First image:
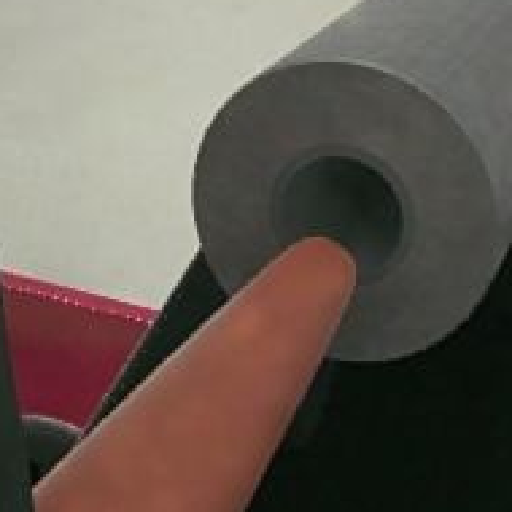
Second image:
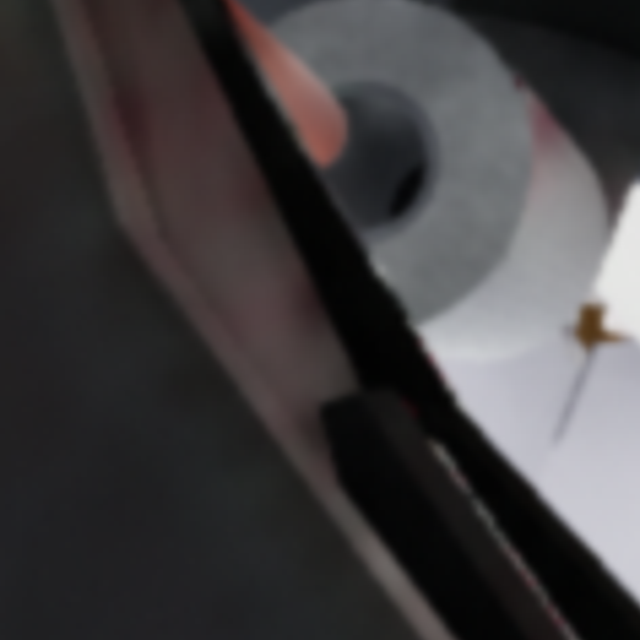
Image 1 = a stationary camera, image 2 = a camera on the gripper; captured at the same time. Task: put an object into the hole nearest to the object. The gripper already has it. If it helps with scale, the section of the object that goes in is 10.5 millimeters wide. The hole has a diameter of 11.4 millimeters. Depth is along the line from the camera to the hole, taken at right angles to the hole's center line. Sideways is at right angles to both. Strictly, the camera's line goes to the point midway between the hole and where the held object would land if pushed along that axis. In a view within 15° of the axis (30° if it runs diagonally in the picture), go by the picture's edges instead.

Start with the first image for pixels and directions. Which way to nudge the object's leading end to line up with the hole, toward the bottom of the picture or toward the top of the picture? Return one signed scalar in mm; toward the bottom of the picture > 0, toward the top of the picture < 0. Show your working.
Leading end at (324, 266), hole at (341, 216)
Gap along the axis ≈ 9.5 mm
Pushed straight in, it lands at (357, 225)
Its miss has a component of 7.7 px toward the bottom of the picture
Scale that way ≈ 10.42 px/mm
Offset = 7.7 / 10.42 = 0.7 mm
Answer: -0.7
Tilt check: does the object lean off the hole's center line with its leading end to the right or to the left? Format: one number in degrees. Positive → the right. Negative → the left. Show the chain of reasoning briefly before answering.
Leading end at (324, 266)
30 mm back along its center line: (182, 453)
If it were straight, that would be at (174, 451)
The difference has a component of 8.1 px to the right
At about 15.03 px/mm, that's 8.1 / 15.03 = 0.5 mm
Its back end leans asin(0.5 / 30) = 1° that way, so its leading end points to the left
Answer: -1
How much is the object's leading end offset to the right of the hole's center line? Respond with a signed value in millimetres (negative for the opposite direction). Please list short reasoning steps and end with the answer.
Leading end at (324, 266), hole at (341, 216)
Gap along the axis ≈ 9.5 mm
Pushed straight in, it lands at (357, 225)
Its miss has a component of 15.2 px to the right
Scale that way ≈ 10.73 px/mm
Offset = 15.2 / 10.73 = 1.4 mm
Answer: +1.4
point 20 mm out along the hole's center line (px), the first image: (262, 309)
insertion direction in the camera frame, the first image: [0.21, -0.30, 0.93]
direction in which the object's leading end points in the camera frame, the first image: [0.20, -0.30, 0.93]
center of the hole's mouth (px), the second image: (358, 163)
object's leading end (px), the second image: (312, 133)
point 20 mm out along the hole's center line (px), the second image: (288, 122)
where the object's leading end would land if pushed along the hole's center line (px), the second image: (343, 151)
